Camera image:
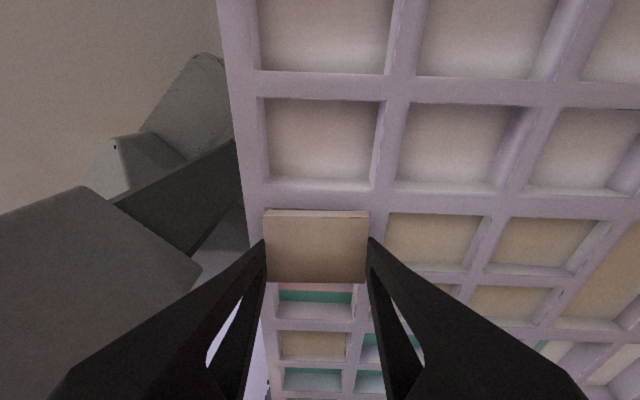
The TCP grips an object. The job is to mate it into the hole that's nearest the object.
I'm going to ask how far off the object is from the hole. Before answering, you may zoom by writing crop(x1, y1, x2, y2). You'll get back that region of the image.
crop(210, 110, 430, 330)
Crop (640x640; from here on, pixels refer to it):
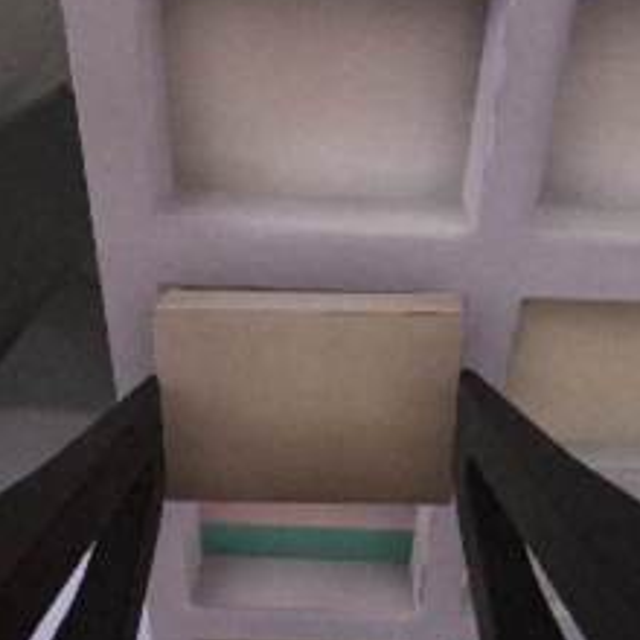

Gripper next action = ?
Swing the object's back end 11 deg away from the camera, pivoting on its leading end. Shift the object 0.0025 m away from the camera. Then push it straight in.

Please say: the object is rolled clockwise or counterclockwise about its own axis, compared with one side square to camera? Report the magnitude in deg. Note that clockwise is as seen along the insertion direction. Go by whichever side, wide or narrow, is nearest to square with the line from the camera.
counterclockwise, 3 deg
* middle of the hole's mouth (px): (310, 380)
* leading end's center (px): (309, 386)
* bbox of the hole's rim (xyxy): [160, 283, 467, 463]
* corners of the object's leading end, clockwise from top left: (166, 290), (454, 293), (442, 474), (177, 470)
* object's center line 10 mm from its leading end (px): (308, 412)
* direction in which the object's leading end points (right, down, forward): [0.01, -0.26, 0.97]
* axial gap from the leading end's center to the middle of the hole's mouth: 0.0050 m
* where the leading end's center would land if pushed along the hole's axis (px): (310, 370)
